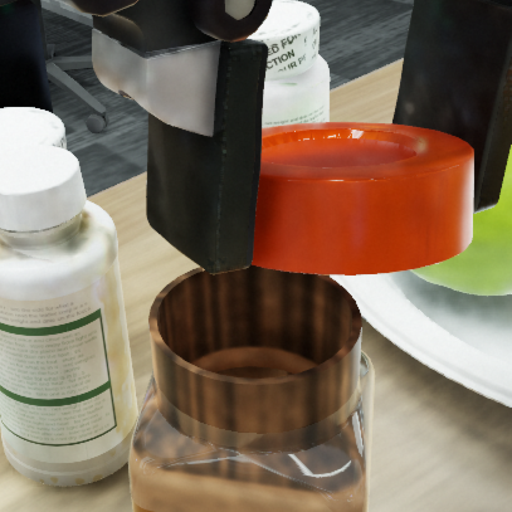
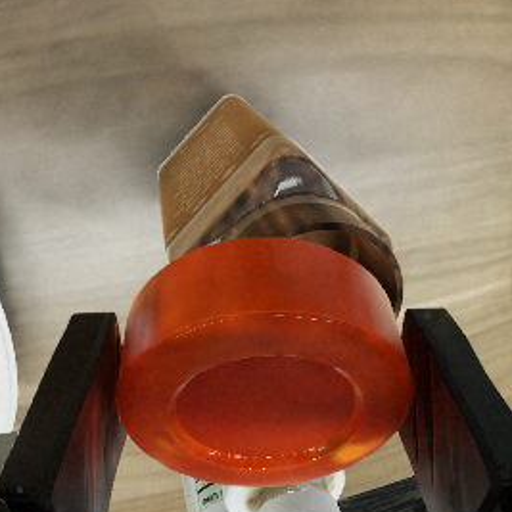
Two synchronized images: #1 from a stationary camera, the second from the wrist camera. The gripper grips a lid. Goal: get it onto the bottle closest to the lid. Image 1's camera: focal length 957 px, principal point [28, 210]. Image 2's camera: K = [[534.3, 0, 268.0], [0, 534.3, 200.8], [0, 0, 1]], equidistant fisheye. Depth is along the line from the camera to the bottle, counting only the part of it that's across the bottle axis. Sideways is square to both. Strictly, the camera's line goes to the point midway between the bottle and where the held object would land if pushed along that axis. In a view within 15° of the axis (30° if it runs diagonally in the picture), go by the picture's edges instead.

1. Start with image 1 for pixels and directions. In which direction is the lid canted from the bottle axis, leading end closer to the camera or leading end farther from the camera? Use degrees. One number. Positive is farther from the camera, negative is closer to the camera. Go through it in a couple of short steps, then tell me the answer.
Leading end at [331, 231]
10 mm back along its center line: [332, 176]
If it were straight, that would be at [332, 181]
The difference has a component of 7.3 px farther from the camera
At about 2.91 px/mm, that's 7.3 / 2.91 = 2.5 mm
Its back end leans asin(2.5 / 10) = 14° that way, so its leading end points closer to the camera
So: -14

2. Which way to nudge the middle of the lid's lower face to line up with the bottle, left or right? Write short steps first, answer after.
Leading end at [331, 231], bottle at [251, 315]
Gap along the axis ≈ 14.3 mm
Pushed straight on, it lands at [330, 297]
Its miss has a component of 78.7 px right
Scale that way ≈ 5.72 px/mm
Offset = 78.7 / 5.72 = 13.8 mm
So: left

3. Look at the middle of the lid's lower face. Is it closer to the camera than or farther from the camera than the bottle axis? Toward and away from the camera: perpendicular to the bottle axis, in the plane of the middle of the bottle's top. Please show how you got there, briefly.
Image 1: leading end at [331, 231], bottle at [251, 315]
Image 2: leading end at [261, 345], bottle at [318, 310]
Let g be the gap along the axis, d the offset away from image 1's camera, and s the offset to the right in image 1
s ≈ 13.8 mm
In image 1 it looks 14.5 mm out along the axis: 0.79 g + 0.61 d - 0.03 s = 14.5
In image 2 it looks -10.9 mm across the axis (right is positive): -0.92 d - 0.4 s = -10.9
Solving: g = 14.4 mm, d = 5.8 mm
So: farther
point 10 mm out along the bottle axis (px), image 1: [250, 270]
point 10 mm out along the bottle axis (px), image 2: [334, 338]
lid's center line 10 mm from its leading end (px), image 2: [265, 393]
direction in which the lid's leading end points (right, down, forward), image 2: [-0.06, -0.52, 0.85]
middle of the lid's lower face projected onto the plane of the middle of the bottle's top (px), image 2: [245, 302]
